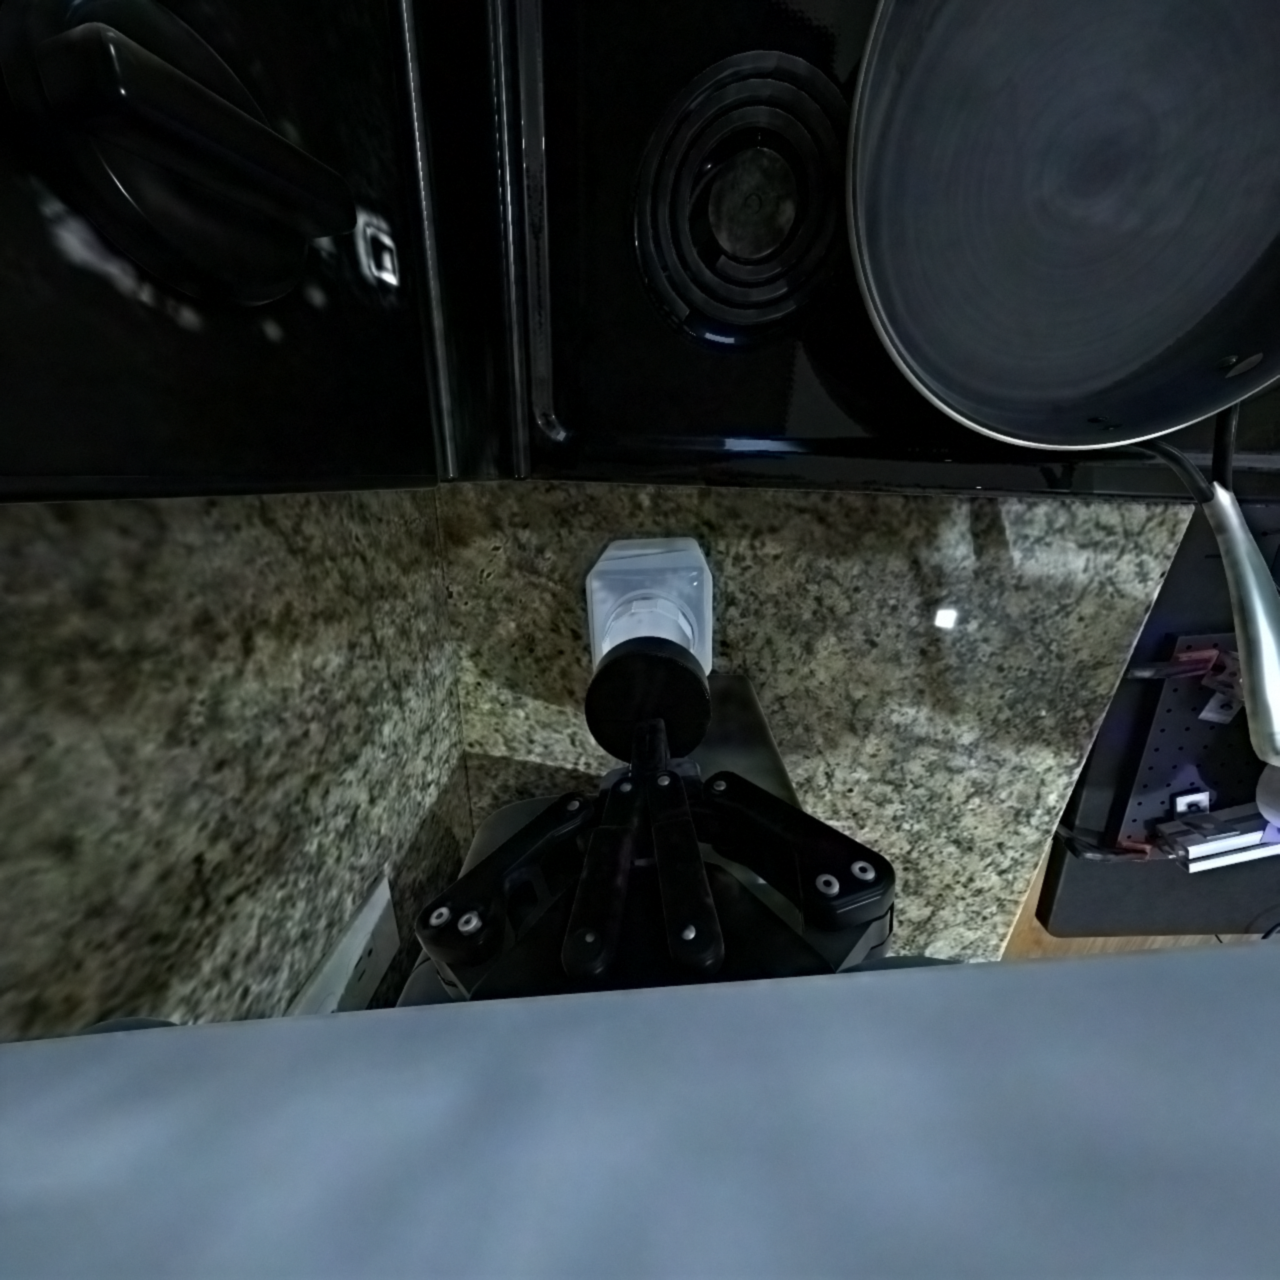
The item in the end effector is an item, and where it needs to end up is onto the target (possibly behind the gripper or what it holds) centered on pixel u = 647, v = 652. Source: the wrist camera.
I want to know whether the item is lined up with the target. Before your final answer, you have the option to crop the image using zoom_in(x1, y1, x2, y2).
zoom_in(540, 550, 750, 760)
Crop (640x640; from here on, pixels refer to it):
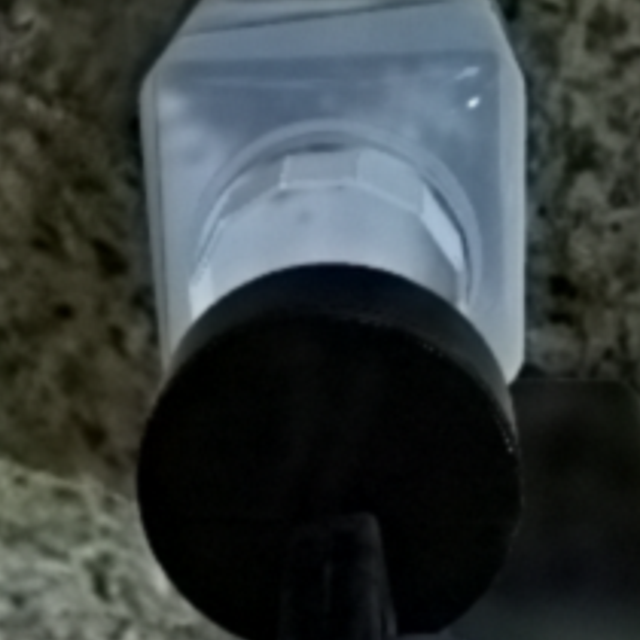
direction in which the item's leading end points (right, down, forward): [0.07, -0.34, 0.94]
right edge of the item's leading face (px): (513, 447)
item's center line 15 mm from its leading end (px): (328, 475)
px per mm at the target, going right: 5.8
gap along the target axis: 31 mm
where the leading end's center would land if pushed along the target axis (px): (340, 350)
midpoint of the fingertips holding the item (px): (339, 574)
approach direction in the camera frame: [0.05, -0.35, 0.94]
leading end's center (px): (333, 429)
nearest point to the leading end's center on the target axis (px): (321, 386)
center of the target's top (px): (328, 311)
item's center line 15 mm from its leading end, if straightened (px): (330, 475)
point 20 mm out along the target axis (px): (324, 357)
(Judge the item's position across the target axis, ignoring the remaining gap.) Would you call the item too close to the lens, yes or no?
No
